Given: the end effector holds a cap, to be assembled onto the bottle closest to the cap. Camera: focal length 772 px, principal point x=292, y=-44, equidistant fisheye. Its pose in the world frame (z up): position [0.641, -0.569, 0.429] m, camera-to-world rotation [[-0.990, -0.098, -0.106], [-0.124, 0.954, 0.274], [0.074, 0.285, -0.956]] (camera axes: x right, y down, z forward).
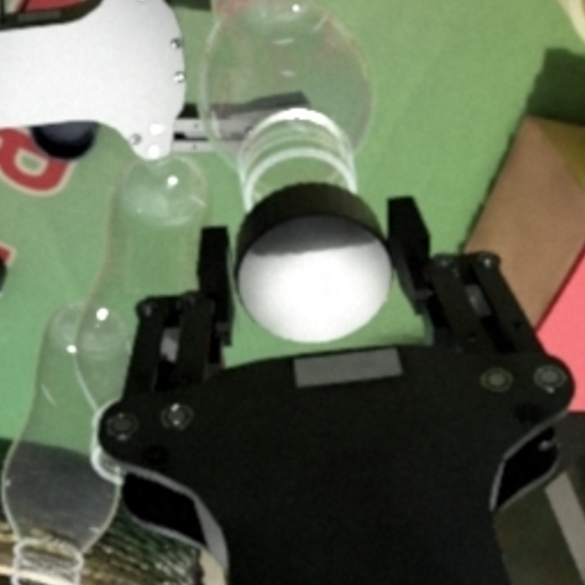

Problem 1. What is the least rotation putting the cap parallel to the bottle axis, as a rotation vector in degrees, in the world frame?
[-8, -2, 0]
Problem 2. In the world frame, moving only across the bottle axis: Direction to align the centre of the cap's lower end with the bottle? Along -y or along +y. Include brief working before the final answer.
Move right ≈ -0.3 mm, along [-0.97, -0.25, 0.00]
Move farther from the camera ≈ -1.7 mm, along [-0.25, 0.97, 0.00]
y: -0.3 × -0.25 + -1.7 × 0.97 = -1.6 mm
Answer: -y
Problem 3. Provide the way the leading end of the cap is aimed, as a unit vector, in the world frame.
[-0.03, 0.14, -0.99]
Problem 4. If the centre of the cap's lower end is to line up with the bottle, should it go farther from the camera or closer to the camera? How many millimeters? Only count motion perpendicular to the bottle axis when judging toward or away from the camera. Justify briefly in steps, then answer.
Leading end at x=309, y=247, bottle at x=301, y=198
Gap along the axis ≈ 21.4 mm
Pushed straight on, it lands at x=302, y=203
Its miss has a component of 4.5 px farther from the camera
Scale that way ≈ 2.75 px/mm
Offset = 4.5 / 2.75 = 1.6 mm
Answer: Closer, 1.6 mm
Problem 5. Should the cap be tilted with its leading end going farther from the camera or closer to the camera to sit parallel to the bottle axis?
Closer
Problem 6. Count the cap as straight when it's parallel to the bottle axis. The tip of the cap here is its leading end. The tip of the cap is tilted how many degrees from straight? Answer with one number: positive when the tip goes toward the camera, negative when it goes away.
-8°
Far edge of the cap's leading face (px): x=318, y=307
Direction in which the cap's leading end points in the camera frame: [-0.06, -0.14, 0.99]
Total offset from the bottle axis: 1.7 mm
